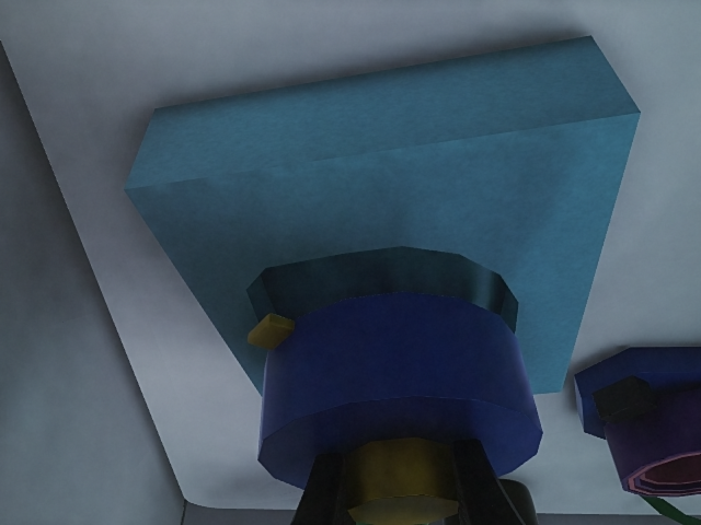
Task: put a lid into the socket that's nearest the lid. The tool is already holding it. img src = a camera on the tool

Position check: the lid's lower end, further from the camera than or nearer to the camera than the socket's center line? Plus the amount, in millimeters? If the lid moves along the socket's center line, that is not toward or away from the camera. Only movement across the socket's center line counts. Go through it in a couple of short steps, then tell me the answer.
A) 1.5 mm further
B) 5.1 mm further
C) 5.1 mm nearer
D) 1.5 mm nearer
Leading end at [390, 364], socket at [389, 331]
Gap along the axis ≈ 8.0 mm
Pushed straight in, it lands at [388, 340]
Its miss has a component of 9.4 px further from the camera
Scale that way ≈ 1.84 px/mm
Offset = 9.4 / 1.84 = 5.1 mm
So: B
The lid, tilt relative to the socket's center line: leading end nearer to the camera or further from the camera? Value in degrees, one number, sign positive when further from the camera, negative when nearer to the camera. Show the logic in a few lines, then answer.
Leading end at [390, 364]
30 mm back along its center line: [400, 471]
If it were straight, that would be at [398, 471]
The difference has a component of 0.9 px further from the camera
At about 1.38 px/mm, that's 0.9 / 1.38 = 0.7 mm
Its rear end leans asin(0.7 / 30) = 1° that way, so its leading end points nearer to the camera
So: -1
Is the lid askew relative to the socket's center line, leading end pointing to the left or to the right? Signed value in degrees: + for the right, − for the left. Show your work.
Leading end at [390, 364]
30 mm back along its center line: [400, 471]
If it were straight, that would be at [398, 471]
The difference has a component of 1.8 px to the right
At about 4.0 px/mm, that's 1.8 / 4.0 = 0.4 mm
Its rear end leans asin(0.4 / 30) = 1° that way, so its leading end points to the left
So: -1
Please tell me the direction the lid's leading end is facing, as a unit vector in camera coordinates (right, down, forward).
[-0.03, -0.77, 0.63]
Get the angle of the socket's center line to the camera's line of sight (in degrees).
57°
